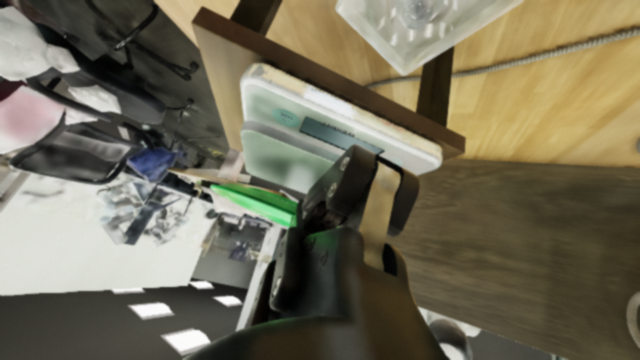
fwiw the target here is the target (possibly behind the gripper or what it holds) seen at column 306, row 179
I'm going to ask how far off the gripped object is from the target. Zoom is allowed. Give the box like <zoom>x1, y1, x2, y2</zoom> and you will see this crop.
<zoom>140, 0, 430, 290</zoom>
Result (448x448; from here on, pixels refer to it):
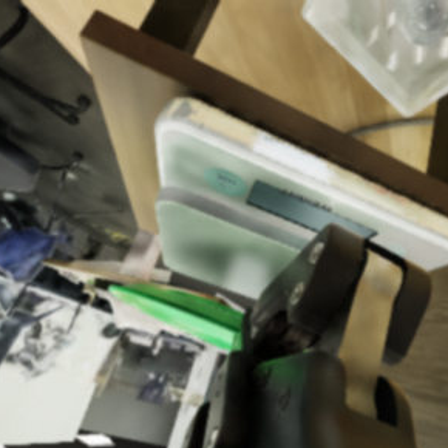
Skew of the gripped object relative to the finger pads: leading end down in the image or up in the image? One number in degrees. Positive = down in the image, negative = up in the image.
-61
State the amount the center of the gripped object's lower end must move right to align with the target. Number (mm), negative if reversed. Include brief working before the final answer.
Leading end at (237, 324), target at (257, 277)
Gap along the axis ≈ 39.0 mm
Pushed straight on, it lands at (252, 277)
Its miss has a component of 5.2 px left
Scale that way ≈ 1.28 px/mm
Offset = 5.2 / 1.28 = 4.1 mm
Final answer: 4.1
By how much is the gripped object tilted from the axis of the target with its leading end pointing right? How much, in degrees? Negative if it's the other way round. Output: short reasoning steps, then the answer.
Leading end at (237, 324)
10 mm back along its center line: (231, 337)
If it were straight, that would be at (233, 337)
The difference has a component of 1.4 px left
At about 1.35 px/mm, that's 1.4 / 1.35 = 1.0 mm
Its tail end leans asin(1.0 / 10) = 6° that way, so its leading end points right
Final answer: 6
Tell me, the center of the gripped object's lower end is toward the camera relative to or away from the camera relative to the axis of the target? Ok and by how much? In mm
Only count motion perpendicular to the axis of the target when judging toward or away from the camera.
Unclear from this view: probably between 9.0 mm toward and 9.0 mm away. I'd look again from closer, or from another side.
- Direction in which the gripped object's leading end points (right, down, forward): [0.37, -0.88, 0.31]
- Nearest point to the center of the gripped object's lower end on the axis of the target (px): (242, 325)
